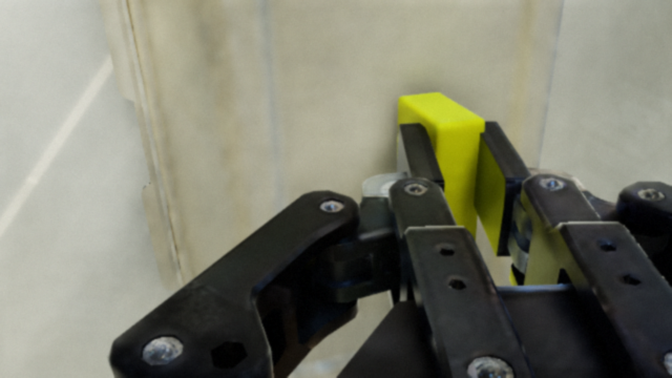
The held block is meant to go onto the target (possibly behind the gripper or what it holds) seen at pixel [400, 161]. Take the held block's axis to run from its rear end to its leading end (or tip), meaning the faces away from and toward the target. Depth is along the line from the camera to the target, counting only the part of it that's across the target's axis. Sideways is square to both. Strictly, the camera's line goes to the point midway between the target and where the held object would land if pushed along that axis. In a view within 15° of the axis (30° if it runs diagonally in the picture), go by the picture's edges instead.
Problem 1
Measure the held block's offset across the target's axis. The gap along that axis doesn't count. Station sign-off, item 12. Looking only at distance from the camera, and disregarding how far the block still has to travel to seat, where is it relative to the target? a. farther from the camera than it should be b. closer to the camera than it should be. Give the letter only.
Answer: a
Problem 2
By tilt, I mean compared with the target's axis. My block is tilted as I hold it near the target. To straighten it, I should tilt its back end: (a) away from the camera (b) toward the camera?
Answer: a
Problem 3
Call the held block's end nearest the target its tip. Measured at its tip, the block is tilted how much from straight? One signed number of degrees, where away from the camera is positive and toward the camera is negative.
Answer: +4°
